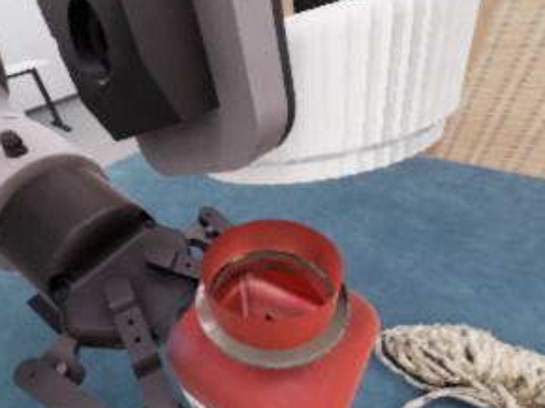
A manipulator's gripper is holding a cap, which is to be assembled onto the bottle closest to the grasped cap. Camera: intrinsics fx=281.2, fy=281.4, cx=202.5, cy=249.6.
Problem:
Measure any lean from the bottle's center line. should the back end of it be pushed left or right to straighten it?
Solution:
right

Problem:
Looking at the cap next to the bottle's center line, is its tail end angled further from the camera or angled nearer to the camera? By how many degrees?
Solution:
10° further

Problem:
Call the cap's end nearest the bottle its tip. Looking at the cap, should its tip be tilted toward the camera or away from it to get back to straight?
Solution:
away

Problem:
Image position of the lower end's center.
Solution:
(304, 143)

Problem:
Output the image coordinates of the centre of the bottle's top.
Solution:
(268, 292)

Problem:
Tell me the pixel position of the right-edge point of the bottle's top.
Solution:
(350, 297)

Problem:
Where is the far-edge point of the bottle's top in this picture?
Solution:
(271, 242)

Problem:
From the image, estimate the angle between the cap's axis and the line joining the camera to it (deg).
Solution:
75

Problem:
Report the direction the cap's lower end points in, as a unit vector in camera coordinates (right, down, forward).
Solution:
[0.23, 0.83, 0.51]

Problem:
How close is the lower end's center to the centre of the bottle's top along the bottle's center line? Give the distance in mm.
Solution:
42.6 mm

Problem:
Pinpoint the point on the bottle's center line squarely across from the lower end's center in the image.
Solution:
(265, 150)

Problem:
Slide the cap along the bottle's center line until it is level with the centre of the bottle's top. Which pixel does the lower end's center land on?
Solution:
(293, 290)
